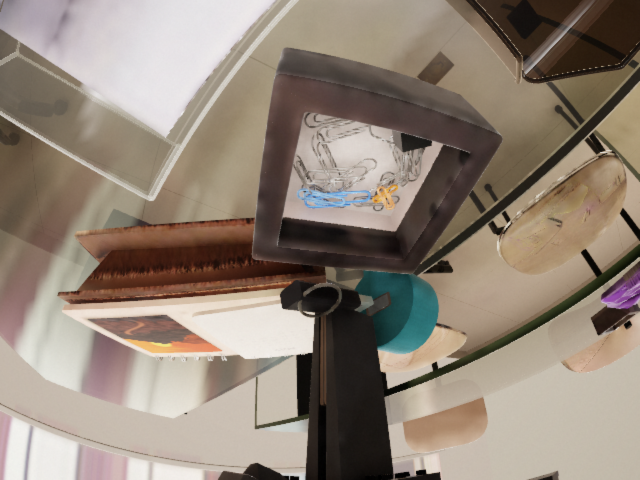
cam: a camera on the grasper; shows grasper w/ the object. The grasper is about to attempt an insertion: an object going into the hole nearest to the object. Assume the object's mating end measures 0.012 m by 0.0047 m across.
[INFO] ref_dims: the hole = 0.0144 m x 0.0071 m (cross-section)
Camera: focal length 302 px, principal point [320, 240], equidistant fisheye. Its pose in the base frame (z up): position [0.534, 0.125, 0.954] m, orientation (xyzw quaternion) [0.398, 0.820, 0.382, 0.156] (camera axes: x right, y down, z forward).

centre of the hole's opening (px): [377, 304]
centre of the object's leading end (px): [364, 305]
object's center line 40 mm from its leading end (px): [303, 296]
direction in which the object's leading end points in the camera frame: [0.73, 0.23, 0.64]
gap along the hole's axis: 12.2 mm
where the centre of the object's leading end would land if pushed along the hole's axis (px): [379, 310]

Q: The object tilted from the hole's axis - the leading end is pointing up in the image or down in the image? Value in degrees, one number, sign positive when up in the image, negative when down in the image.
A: +9

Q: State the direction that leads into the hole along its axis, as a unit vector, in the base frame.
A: [0.00, 1.00, 0.00]

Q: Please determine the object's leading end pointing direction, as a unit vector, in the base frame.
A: [0.02, 0.98, -0.21]

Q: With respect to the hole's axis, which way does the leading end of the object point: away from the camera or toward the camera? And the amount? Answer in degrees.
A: away, 9 degrees

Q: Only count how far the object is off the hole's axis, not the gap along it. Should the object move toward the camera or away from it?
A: away

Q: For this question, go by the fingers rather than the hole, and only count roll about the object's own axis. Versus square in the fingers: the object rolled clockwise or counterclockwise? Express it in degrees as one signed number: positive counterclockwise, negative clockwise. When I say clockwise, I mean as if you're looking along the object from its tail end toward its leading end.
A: -1

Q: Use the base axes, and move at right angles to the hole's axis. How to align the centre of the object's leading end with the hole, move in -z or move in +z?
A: -z

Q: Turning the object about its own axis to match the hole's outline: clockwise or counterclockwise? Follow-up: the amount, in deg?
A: clockwise, 2 degrees

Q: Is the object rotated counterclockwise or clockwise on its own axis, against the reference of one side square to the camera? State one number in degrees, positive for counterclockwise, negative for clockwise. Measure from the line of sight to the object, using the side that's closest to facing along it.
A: +31
